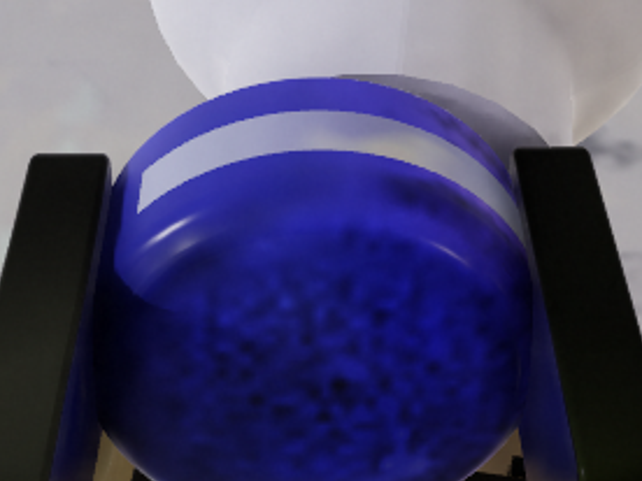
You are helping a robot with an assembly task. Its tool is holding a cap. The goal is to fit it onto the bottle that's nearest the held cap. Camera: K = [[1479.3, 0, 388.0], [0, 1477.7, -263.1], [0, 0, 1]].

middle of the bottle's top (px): [387, 216]
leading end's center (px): [312, 246]
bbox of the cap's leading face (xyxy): [99, 75, 524, 401]
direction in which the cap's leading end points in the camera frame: [-0.05, -0.40, 0.91]
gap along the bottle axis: 4.0 mm
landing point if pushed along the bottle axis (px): [317, 214]
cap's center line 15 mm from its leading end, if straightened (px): [292, 386]
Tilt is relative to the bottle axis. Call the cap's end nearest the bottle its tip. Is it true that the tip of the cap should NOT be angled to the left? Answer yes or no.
yes
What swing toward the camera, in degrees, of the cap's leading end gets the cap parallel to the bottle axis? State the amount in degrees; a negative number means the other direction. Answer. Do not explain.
7
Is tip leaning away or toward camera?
away
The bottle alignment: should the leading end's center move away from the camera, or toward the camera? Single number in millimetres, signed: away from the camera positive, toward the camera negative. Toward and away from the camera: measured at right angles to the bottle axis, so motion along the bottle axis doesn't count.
-0.9
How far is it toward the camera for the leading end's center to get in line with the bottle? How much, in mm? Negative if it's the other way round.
0.9
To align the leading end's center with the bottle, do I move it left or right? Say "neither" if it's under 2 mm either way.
right
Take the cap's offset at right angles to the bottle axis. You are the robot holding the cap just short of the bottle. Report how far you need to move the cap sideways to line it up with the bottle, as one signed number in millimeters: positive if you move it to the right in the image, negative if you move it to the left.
+6.7 mm
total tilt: 9°
